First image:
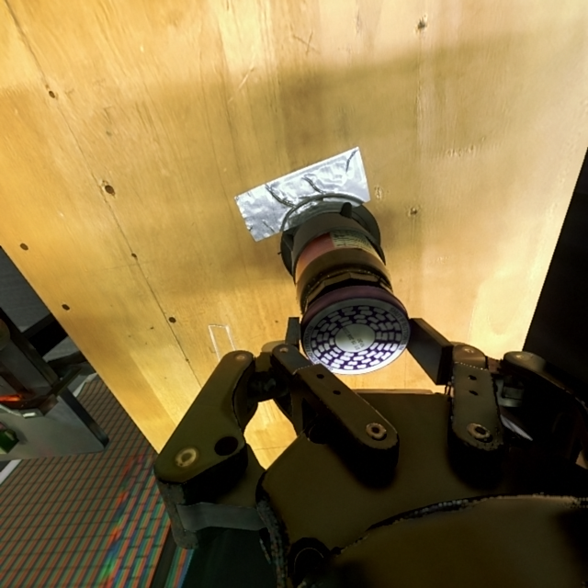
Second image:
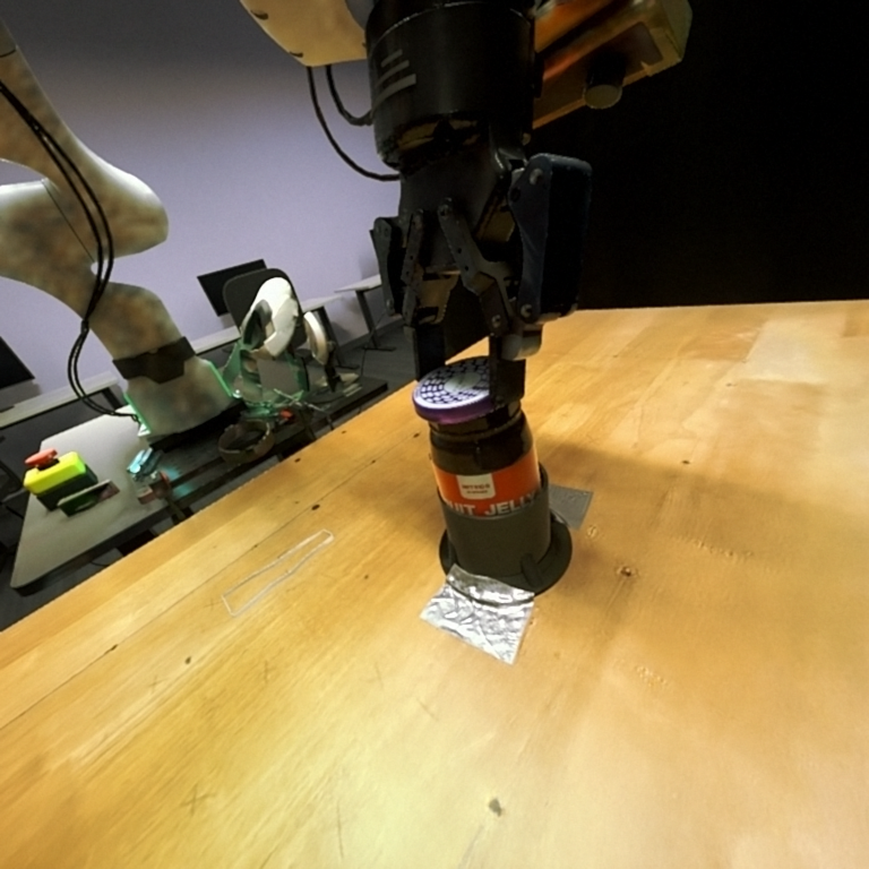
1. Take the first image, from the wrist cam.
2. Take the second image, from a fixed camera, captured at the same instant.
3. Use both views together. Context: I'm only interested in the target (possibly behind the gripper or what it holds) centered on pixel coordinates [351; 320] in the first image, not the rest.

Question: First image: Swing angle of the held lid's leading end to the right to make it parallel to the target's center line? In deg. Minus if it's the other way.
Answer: -1

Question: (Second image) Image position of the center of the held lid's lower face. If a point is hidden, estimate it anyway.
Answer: (465, 392)

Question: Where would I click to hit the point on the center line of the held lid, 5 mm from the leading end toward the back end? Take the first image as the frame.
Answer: (354, 335)

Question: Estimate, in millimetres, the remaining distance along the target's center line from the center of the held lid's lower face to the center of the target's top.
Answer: 5.8 mm

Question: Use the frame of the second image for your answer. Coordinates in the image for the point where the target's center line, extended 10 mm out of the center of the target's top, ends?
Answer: (467, 384)

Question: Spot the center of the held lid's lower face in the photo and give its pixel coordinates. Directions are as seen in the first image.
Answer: (352, 330)

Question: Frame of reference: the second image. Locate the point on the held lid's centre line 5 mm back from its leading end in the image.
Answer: (463, 385)

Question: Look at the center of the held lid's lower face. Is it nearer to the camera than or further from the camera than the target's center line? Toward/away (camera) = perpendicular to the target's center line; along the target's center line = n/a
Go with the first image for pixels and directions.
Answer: further

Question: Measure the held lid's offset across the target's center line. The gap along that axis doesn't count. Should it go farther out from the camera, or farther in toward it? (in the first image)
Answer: Farther in toward the camera, 3.3 mm.

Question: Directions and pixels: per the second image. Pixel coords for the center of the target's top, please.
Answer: (470, 398)

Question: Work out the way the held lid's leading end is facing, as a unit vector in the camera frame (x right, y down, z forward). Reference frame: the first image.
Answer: [0.01, -0.57, 0.82]

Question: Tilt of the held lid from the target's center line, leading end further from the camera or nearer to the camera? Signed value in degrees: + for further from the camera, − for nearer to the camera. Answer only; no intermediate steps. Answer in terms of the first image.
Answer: -5

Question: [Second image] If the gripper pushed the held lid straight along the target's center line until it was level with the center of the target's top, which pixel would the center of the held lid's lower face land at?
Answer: (467, 400)

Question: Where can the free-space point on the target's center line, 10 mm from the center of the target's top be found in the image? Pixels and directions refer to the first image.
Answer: (353, 329)

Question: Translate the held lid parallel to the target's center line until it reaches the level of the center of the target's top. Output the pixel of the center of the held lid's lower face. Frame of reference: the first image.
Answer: (351, 324)

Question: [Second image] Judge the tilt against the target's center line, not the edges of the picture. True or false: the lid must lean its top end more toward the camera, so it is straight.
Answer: False

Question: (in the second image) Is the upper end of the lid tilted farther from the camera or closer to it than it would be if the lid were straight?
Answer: closer
